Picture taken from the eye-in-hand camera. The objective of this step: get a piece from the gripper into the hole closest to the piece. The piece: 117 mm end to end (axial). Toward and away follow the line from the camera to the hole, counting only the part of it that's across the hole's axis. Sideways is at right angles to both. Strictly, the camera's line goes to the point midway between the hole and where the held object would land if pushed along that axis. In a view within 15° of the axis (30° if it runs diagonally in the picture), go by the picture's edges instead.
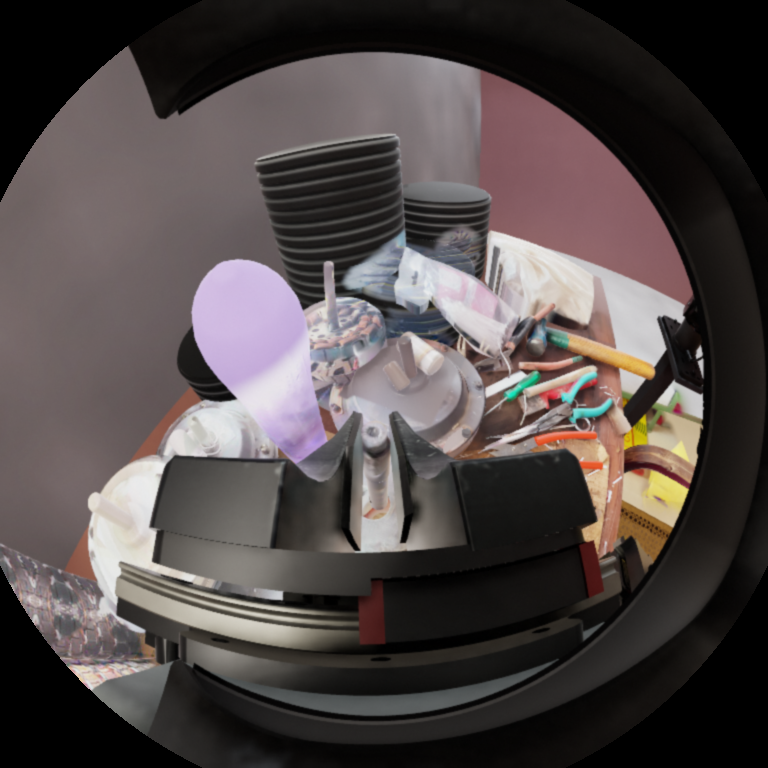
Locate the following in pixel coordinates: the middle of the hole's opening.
[373, 503]
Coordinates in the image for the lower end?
[378, 502]
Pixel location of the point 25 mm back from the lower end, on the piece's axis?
[378, 492]
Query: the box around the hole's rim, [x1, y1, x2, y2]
[357, 488, 390, 519]
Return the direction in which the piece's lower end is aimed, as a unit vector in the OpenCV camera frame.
[0.00, 0.63, 0.78]
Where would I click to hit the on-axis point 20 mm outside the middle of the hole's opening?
[370, 496]
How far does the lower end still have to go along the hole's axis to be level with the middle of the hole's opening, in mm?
Unclear at this size: roughly 0 to 17 mm. A closer look would help.
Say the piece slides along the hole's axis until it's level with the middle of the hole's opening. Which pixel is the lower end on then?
[379, 503]
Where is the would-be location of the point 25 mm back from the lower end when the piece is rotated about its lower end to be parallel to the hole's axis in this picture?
[375, 492]
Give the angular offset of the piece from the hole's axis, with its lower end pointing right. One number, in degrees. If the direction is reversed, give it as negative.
-4.2
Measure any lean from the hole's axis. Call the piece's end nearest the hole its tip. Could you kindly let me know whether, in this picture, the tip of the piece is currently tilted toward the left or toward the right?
The tip is tilted toward the left.
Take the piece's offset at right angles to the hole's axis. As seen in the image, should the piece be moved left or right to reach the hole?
Left
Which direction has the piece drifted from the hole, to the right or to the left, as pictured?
It has drifted to the right.
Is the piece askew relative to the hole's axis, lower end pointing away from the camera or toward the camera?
away
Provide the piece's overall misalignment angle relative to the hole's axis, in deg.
4.5
